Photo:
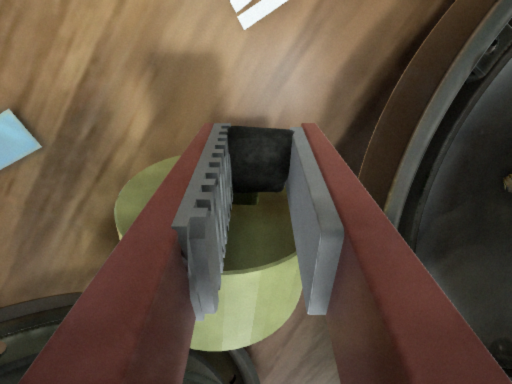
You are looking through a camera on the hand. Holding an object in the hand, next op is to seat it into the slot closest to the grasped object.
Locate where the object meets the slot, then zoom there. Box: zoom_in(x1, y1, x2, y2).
zoom_in(140, 80, 360, 300)
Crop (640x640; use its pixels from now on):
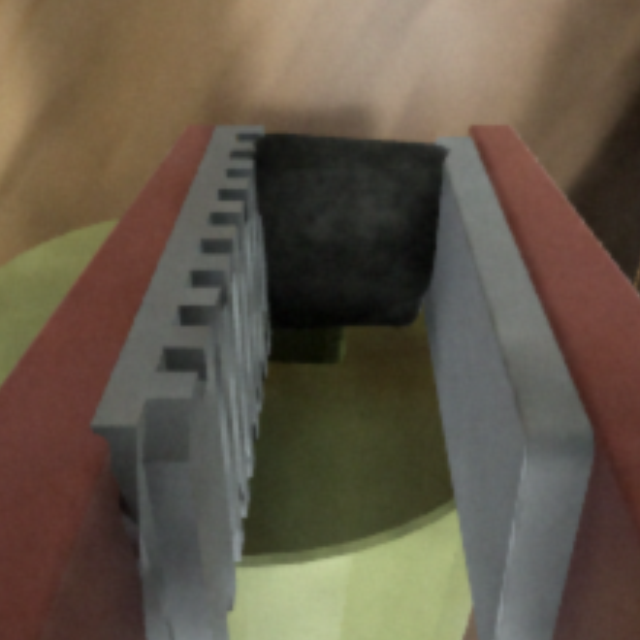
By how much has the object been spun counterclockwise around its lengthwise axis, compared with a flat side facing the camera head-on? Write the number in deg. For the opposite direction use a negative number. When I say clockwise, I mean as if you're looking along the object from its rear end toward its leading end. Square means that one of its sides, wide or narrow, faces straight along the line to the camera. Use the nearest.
6
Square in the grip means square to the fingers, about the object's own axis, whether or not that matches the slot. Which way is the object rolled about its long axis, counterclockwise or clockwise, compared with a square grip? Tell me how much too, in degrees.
Counterclockwise, 1 deg
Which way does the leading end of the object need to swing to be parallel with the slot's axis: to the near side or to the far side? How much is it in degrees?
Near side, 18 deg
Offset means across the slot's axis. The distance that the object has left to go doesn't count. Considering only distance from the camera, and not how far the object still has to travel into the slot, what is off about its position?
It is too close to the camera
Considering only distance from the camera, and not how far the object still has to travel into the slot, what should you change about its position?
Move it farther from the camera
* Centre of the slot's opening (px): [243, 330]
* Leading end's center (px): [337, 318]
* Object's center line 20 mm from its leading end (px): [358, 161]
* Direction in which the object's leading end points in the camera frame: [-0.08, 0.63, 0.78]
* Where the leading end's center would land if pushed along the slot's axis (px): [334, 350]
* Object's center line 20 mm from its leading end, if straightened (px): [359, 125]
